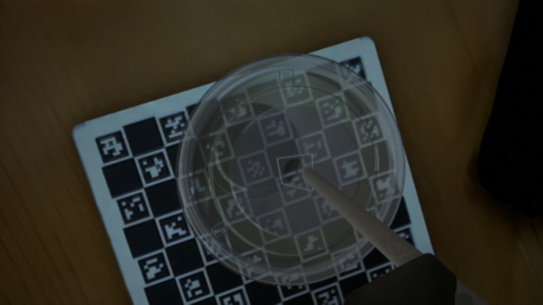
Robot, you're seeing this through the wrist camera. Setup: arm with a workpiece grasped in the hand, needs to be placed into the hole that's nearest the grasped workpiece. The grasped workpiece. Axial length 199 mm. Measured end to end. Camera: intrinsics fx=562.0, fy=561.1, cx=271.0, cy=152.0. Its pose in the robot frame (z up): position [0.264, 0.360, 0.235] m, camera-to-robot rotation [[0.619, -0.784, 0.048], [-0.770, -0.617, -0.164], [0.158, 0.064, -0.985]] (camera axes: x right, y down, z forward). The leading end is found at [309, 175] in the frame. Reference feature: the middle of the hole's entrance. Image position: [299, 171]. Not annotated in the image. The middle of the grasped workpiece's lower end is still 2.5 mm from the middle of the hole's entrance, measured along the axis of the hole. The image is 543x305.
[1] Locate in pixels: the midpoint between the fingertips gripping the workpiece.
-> [416, 303]

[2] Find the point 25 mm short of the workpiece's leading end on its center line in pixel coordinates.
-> [320, 184]

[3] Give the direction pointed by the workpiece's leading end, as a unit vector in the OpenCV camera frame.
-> [-0.11, -0.11, 0.99]

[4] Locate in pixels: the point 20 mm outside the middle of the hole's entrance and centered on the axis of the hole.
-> [310, 176]

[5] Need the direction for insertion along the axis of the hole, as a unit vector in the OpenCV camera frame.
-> [-0.16, -0.06, 0.99]

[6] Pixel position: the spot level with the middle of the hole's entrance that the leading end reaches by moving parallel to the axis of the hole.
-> [307, 174]

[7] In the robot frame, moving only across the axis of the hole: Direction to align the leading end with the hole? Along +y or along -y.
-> +y

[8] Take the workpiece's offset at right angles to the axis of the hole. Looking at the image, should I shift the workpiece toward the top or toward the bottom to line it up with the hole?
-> Shift it toward the top of the image.

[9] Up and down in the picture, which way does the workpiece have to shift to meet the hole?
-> Up

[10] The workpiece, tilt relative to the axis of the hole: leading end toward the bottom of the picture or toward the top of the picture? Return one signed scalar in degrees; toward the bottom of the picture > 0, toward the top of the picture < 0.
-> -3

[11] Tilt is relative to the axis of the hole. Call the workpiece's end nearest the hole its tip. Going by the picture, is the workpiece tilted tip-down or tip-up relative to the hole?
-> tip-up

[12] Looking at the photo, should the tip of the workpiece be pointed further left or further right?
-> It should be pointed further left.

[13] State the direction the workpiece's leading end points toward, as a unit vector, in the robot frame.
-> [0.07, -0.01, -1.00]

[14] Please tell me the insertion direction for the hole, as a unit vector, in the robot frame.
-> [0.00, 0.00, -1.00]
